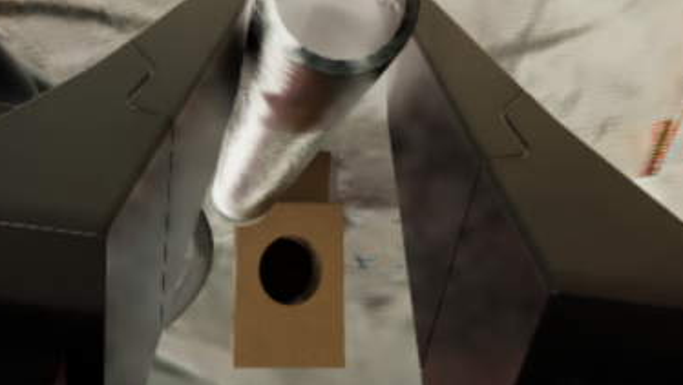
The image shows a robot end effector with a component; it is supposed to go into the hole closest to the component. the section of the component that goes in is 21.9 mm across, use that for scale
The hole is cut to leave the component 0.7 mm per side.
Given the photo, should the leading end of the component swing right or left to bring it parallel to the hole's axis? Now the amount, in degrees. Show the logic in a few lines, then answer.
Leading end at (242, 193)
50 mm back along its center line: (251, 175)
If it were straight, that would be at (247, 182)
The difference has a component of 3.5 px right
At about 3.26 px/mm, that's 3.5 / 3.26 = 1.1 mm
Its tail end leans asin(1.1 / 50) = 1° that way, so its leading end points left
Answer: Right, 1 deg
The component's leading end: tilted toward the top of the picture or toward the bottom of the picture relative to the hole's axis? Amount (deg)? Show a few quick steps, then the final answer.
Leading end at (242, 193)
50 mm back along its center line: (251, 175)
If it were straight, that would be at (247, 182)
The difference has a component of 6.4 px toward the top of the picture
At about 3.41 px/mm, that's 6.4 / 3.41 = 1.9 mm
Its tail end leans asin(1.9 / 50) = 2° that way, so its leading end points toward the bottom of the picture
Answer: Down, 2 deg
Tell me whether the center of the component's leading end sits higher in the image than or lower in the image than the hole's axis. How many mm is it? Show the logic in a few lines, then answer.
Leading end at (242, 193), hole at (290, 270)
Gap along the axis ≈ 14.9 mm
Pushed straight in, it lands at (241, 195)
Its miss has a component of 73.9 px toward the top of the picture
Scale that way ≈ 2.95 px/mm
Offset = 73.9 / 2.95 = 25.1 mm
Answer: Higher, 25.1 mm
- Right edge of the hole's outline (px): (323, 269)
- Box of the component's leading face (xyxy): [212, 161, 273, 226]
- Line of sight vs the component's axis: 6 deg
